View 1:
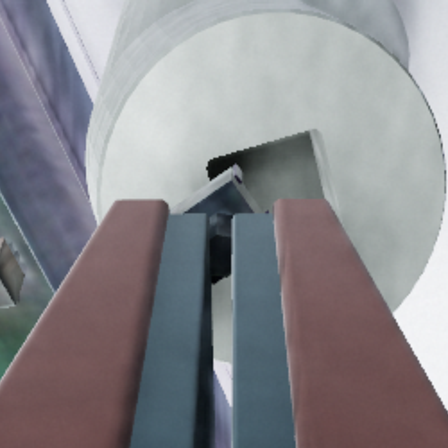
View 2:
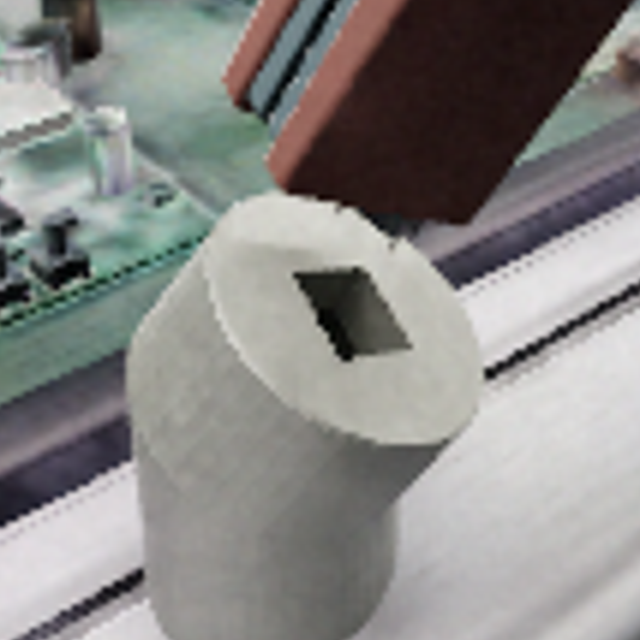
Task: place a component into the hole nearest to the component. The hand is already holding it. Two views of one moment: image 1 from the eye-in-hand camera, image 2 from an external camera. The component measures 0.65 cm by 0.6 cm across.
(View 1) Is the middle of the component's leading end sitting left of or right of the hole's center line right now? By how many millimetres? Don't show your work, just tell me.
5.6 mm left
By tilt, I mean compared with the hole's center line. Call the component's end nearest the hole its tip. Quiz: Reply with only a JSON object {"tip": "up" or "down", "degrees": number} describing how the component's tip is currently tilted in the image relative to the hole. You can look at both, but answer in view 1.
{"tip": "up", "degrees": 4}
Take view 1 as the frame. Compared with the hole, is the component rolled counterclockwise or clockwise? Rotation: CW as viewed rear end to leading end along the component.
counterclockwise
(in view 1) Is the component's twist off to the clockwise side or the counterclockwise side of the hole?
counterclockwise
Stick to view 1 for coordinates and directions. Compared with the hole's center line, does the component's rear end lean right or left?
left
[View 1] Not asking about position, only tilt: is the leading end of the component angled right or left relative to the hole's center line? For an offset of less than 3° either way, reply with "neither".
right
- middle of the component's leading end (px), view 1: [222, 213]
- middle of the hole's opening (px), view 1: [276, 200]
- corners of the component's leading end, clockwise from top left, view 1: [170, 209], [236, 163], [274, 217], [208, 262]
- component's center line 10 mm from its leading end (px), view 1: [221, 253]
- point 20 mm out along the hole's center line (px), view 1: [326, 259]
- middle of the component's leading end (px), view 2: [375, 225]
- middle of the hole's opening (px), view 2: [353, 311]
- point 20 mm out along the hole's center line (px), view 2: [473, 170]
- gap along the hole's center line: 6.2 mm
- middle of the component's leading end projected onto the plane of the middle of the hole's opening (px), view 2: [341, 266]
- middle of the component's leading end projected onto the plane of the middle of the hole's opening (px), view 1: [211, 197]
